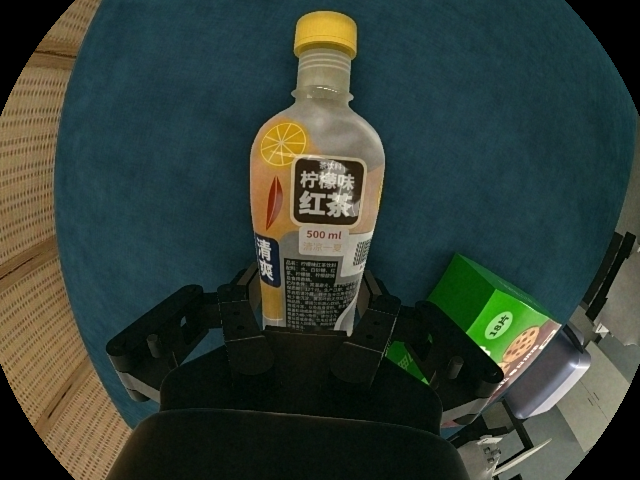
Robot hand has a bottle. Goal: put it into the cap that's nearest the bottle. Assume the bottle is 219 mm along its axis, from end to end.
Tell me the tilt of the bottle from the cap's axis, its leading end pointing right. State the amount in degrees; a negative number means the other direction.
1
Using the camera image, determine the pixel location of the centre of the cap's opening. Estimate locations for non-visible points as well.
(324, 53)
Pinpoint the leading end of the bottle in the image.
(325, 59)
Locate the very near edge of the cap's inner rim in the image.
(325, 42)
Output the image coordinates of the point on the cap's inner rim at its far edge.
(324, 62)
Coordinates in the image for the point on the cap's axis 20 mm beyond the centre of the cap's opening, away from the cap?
(323, 89)
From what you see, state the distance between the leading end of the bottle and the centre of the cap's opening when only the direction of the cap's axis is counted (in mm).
2.4 mm
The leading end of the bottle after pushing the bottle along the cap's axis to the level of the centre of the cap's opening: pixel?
(325, 55)
